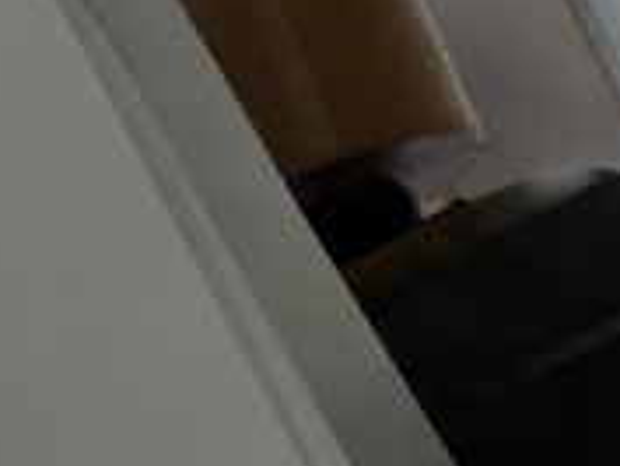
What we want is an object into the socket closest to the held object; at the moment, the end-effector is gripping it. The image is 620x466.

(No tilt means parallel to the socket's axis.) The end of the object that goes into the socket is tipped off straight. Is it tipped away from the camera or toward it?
toward

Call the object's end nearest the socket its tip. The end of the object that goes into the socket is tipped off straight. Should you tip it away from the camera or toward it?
away

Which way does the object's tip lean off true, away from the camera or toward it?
Toward

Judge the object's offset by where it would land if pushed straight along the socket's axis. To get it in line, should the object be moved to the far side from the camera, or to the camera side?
To the far side from the camera, 1.9 mm.

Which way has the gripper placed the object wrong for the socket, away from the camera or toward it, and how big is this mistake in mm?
Toward the camera, 1.9 mm.

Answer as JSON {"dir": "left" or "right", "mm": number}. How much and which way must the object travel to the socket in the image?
{"dir": "left", "mm": 3.6}

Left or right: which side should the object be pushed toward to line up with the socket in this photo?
left

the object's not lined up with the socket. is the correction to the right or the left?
to the left
